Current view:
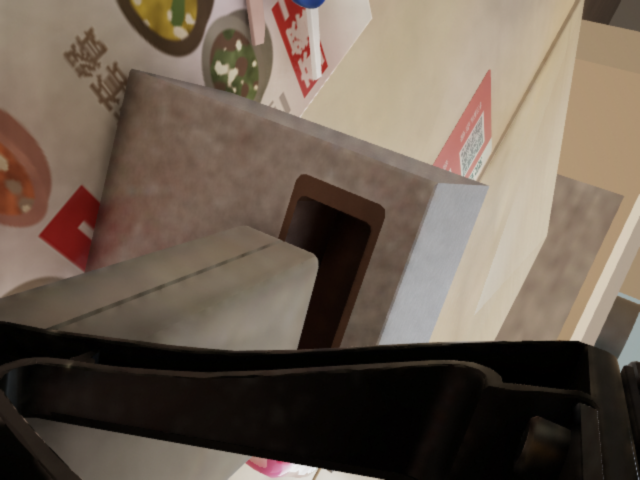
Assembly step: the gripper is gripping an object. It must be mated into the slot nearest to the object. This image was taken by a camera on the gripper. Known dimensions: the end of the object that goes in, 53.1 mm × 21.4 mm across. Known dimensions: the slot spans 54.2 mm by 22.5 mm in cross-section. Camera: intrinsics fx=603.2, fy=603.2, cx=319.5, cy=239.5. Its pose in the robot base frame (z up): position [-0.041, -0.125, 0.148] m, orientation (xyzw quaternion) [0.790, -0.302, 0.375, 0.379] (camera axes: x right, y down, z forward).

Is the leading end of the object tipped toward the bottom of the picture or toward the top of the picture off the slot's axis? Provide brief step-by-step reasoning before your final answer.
Leading end at (263, 331)
50 mm back along its center line: (117, 424)
If it were straight, that would be at (104, 386)
The difference has a component of 40.4 px toward the bottom of the picture
At about 5.68 px/mm, that's 40.4 / 5.68 = 7.1 mm
Its rear end leans asin(7.1 / 50) = 8° that way, so its leading end points toward the top of the picture
Answer: Up

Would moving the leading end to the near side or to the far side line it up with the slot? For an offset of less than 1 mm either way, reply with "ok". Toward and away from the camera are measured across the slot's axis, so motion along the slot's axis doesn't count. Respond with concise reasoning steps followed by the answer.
Leading end at (263, 331), slot at (303, 304)
Gap along the axis ≈ 12.5 mm
Pushed straight in, it lands at (290, 322)
Its miss has a component of 18.5 px to the far side
Scale that way ≈ 3.15 px/mm
Offset = 18.5 / 3.15 = 5.9 mm
Answer: Near side

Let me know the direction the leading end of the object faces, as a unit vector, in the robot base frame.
[0.71, -0.70, -0.09]

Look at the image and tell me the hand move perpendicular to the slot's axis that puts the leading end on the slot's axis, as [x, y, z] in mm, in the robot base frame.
[4.9, 4.0, 2.3]

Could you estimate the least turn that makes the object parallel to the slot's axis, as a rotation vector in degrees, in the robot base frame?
[-4, -3, -6]
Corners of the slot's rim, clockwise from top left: (299, 193), (373, 225), (307, 413), (243, 373)
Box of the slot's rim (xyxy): [243, 193, 373, 413]
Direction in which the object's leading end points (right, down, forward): [0.44, -0.20, 0.88]
